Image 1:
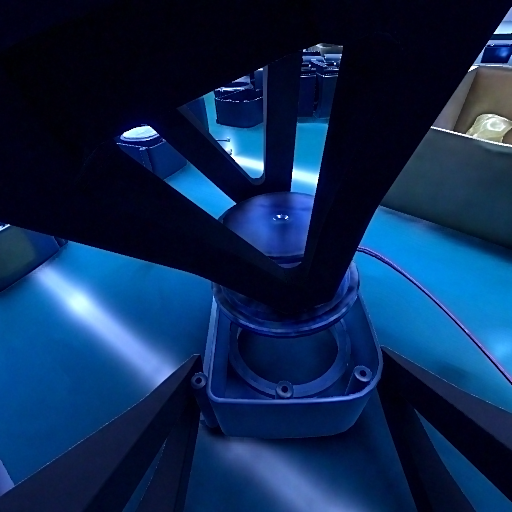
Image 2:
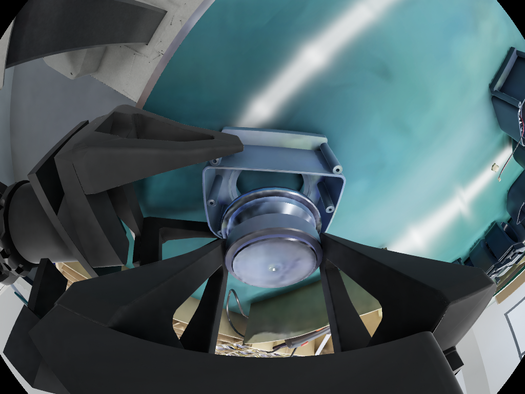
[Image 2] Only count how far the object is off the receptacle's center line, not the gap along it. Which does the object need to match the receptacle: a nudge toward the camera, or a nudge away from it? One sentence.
It needs a nudge away from the camera.
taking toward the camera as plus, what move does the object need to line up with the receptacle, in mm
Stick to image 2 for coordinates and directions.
-2.9 mm
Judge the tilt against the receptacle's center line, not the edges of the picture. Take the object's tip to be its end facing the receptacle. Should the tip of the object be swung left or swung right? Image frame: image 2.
It should be swung right.
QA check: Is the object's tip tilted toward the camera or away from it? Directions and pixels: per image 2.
The tip is tilted 2° away from the camera.
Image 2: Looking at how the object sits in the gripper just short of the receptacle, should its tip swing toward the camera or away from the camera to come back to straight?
Its tip should swing 2° toward the camera.
